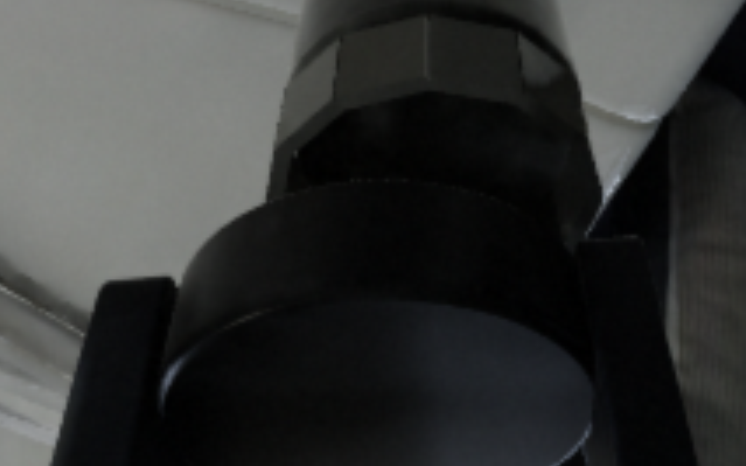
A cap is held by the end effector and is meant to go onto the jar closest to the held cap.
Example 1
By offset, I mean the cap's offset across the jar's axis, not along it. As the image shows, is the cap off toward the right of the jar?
No
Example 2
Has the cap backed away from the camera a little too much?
Yes
